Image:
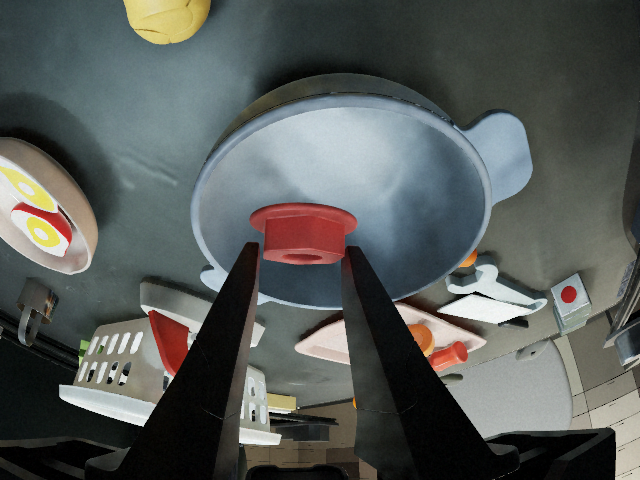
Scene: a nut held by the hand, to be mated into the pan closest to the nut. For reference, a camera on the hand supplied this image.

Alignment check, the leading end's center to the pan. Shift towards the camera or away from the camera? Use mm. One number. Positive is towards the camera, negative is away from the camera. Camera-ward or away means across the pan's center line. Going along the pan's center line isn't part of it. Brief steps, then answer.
Leading end at (303, 219), pan at (343, 241)
Gap along the axis ≈ 8.5 mm
Pushed straight in, it lands at (304, 201)
Its miss has a component of 40.5 px towards the camera
Scale that way ≈ 1.87 px/mm
Offset = 40.5 / 1.87 = 21.7 mm
Final answer: -21.7
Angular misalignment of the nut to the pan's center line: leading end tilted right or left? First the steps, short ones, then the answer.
Leading end at (303, 219)
10 mm back along its center line: (302, 250)
If it were straight, that would be at (302, 244)
The difference has a component of 1.6 px left
At about 3.25 px/mm, that's 1.6 / 3.25 = 0.5 mm
Its back end leans asin(0.5 / 10) = 3° that way, so its leading end points right
Final answer: Right
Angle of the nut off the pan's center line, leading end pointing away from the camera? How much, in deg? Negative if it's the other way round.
-26
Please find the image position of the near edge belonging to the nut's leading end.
(297, 200)
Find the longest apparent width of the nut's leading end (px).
108 px
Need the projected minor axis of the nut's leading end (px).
32 px
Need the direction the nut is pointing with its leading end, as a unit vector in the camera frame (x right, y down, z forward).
[0.02, -0.97, 0.23]
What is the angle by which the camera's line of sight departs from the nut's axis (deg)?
73 degrees
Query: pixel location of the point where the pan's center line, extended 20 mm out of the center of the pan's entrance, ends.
(347, 285)
